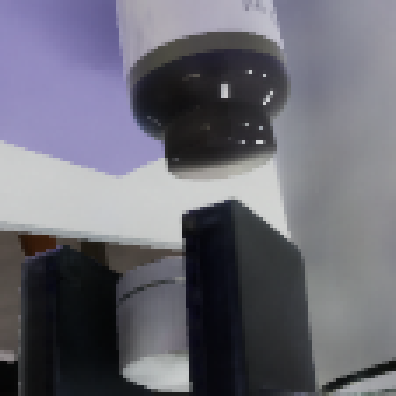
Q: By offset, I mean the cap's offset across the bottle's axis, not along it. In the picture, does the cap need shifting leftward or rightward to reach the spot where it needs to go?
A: It needs shifting rightward.

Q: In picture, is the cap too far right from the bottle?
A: No

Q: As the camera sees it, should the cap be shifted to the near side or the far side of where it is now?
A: the near side

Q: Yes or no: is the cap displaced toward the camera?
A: No

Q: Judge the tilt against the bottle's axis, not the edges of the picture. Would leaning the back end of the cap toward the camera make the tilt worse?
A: Yes

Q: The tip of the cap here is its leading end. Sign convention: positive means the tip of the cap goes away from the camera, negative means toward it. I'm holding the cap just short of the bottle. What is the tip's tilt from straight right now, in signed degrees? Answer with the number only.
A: 9

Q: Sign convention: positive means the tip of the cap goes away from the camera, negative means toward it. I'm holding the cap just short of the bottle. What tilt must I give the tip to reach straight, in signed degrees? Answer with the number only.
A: -9

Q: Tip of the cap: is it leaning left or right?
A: Right.

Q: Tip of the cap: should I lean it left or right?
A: Left.

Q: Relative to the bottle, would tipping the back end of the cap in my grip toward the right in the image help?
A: Yes
